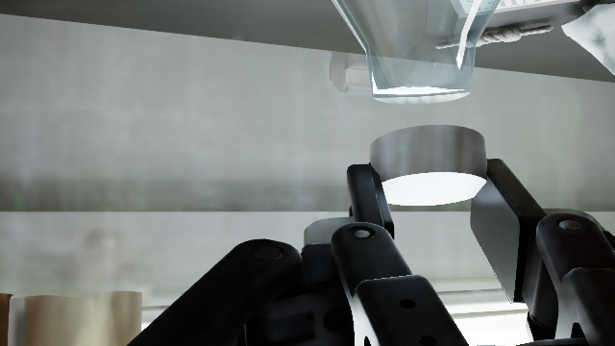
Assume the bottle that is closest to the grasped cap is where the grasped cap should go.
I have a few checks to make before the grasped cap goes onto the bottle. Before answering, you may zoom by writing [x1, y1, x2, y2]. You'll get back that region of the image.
[300, 20, 520, 240]
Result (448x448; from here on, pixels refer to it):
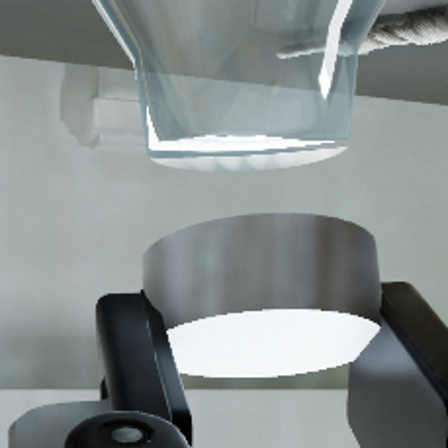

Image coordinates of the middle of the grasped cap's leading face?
[257, 256]

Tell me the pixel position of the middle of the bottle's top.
[247, 149]

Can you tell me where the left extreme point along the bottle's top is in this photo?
[146, 155]

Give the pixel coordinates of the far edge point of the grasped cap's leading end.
[259, 293]

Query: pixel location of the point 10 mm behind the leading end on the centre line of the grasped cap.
[262, 331]

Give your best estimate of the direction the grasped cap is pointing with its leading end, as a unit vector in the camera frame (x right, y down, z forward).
[-0.01, -0.95, 0.31]

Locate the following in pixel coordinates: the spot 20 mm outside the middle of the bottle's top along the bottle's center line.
[254, 308]

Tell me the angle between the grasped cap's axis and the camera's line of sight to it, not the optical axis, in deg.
70

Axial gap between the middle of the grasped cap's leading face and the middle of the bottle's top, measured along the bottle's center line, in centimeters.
1.28 cm

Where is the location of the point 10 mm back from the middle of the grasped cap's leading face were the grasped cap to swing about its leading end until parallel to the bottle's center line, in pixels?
[260, 334]

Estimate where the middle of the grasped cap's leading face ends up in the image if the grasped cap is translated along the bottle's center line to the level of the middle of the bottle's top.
[253, 158]

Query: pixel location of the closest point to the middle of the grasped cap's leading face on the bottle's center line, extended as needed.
[251, 250]

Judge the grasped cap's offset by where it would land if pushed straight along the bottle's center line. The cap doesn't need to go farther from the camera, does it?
No, it doesn't.

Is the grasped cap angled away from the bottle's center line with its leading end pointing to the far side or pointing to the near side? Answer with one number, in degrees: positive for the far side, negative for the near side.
11

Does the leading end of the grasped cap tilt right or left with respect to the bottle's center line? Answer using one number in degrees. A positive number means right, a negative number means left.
-2

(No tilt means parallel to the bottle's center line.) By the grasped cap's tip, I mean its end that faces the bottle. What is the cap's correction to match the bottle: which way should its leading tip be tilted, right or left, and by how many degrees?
Right, 2 degrees
